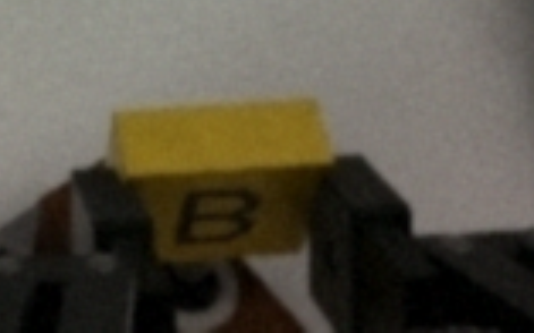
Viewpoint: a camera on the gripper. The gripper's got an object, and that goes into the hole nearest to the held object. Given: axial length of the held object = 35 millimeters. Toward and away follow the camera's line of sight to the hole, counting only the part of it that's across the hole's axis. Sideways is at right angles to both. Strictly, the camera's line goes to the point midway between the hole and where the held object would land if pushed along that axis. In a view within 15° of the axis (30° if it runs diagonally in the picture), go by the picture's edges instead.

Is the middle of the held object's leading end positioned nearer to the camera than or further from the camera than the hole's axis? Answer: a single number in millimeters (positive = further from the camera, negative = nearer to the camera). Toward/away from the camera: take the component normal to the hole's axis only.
1.8
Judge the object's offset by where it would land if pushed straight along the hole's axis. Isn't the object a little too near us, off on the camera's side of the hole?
No
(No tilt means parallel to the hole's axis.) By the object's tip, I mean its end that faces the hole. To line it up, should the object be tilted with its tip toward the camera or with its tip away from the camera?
Tilt it 4° with its tip toward the camera.
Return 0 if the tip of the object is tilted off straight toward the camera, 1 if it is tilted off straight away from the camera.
1
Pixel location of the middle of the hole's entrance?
[187, 283]
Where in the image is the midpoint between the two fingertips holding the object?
[216, 229]
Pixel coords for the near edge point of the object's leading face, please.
[184, 283]
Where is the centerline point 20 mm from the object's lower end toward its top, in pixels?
[207, 195]
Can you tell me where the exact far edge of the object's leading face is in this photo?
[193, 249]
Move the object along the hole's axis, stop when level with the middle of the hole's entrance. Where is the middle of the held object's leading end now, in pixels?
[187, 271]
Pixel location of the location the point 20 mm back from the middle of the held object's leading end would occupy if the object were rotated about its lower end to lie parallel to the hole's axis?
[208, 185]
